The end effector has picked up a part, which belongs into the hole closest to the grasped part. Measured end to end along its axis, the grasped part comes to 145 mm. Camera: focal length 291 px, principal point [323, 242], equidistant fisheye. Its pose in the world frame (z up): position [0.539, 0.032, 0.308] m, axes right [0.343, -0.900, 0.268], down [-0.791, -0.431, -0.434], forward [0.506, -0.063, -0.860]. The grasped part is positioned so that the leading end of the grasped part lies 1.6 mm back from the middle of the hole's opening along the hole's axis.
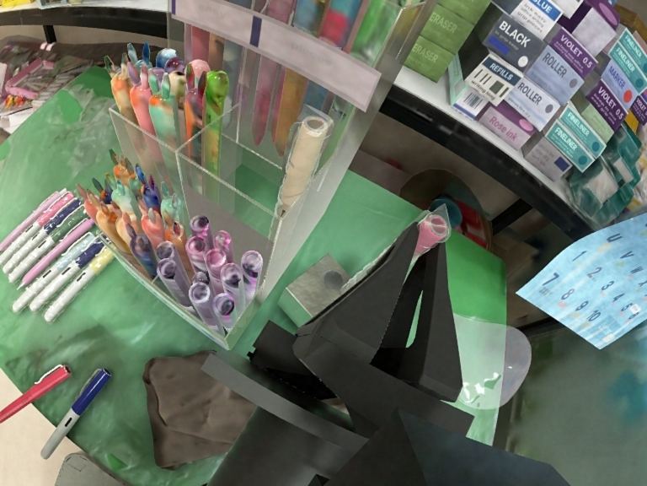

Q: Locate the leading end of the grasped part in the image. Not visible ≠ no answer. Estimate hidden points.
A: [349, 291]
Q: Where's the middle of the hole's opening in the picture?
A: [333, 280]
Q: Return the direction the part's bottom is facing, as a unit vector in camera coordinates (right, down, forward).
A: [-0.22, 0.37, 0.90]
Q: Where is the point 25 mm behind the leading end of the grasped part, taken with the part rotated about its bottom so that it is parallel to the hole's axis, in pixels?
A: [360, 283]
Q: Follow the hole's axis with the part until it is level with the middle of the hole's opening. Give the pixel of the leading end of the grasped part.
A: [348, 292]
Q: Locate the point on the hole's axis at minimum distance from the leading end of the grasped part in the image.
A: [334, 279]
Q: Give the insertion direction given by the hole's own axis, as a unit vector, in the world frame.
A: [0.00, 0.00, -1.00]
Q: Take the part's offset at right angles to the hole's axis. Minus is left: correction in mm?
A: -14 mm
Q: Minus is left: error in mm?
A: 14 mm
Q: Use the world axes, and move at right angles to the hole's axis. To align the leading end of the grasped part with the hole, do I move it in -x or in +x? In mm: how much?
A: 5 mm +x
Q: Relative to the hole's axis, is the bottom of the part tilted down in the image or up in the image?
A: up
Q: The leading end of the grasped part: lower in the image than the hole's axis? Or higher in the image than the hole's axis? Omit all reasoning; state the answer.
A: lower
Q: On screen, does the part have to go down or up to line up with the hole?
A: Up
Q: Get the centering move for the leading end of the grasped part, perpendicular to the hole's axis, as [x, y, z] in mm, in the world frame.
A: [4.7, 16.7, 0.0]
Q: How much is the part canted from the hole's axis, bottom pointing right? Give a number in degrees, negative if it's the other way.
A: 3
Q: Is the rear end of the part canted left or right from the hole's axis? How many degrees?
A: 3° left
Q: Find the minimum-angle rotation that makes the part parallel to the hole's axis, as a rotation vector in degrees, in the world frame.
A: [1, 5, 0]
